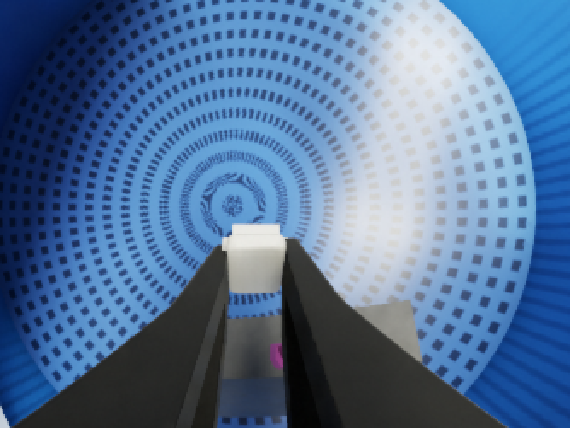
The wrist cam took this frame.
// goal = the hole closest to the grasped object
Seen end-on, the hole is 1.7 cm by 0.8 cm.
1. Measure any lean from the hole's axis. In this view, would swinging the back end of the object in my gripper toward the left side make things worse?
No

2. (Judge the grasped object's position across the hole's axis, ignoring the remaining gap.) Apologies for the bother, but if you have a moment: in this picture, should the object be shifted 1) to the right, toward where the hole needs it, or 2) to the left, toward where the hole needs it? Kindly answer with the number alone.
1

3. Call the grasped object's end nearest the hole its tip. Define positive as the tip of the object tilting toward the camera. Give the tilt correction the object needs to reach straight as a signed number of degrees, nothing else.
13

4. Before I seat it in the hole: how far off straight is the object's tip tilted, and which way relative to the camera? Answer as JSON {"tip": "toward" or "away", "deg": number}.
{"tip": "away", "deg": 13}

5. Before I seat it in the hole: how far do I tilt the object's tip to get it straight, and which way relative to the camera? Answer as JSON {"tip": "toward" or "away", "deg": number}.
{"tip": "toward", "deg": 13}

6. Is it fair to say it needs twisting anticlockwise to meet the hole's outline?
No

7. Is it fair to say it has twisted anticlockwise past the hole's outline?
Yes

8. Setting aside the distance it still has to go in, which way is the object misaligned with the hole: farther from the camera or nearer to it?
Farther
